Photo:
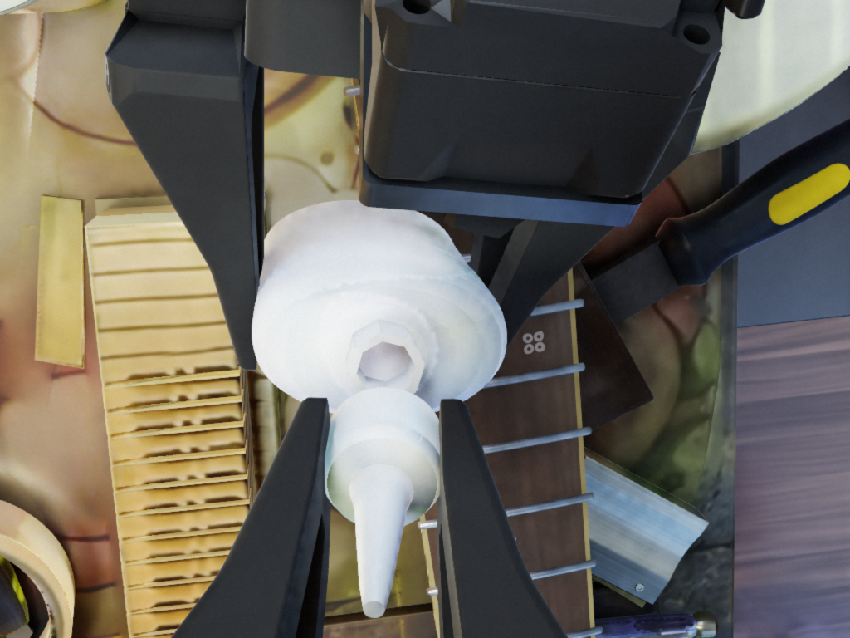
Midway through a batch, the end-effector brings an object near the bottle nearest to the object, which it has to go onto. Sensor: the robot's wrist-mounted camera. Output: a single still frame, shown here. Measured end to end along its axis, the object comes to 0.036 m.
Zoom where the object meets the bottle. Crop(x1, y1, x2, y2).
crop(200, 248, 590, 638)
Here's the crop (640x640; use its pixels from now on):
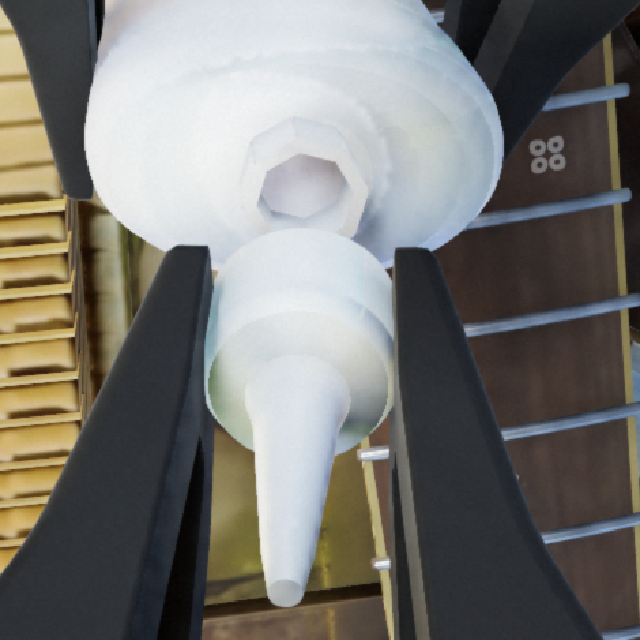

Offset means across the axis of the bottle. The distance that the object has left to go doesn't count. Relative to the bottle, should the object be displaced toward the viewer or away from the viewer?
Toward the viewer

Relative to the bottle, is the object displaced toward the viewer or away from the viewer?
Away from the viewer

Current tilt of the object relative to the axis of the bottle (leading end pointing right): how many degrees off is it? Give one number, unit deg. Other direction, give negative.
8

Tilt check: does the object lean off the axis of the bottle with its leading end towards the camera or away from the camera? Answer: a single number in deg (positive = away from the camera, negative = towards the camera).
-8

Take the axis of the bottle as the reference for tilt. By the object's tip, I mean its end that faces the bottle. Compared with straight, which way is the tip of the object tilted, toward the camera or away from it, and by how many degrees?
Toward the camera, 8°
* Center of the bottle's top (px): [305, 199]
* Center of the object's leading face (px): [303, 311]
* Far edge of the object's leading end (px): [323, 389]
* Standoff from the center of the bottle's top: 19.6 mm
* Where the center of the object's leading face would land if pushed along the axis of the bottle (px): [287, 234]
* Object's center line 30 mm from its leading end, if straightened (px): [337, 479]
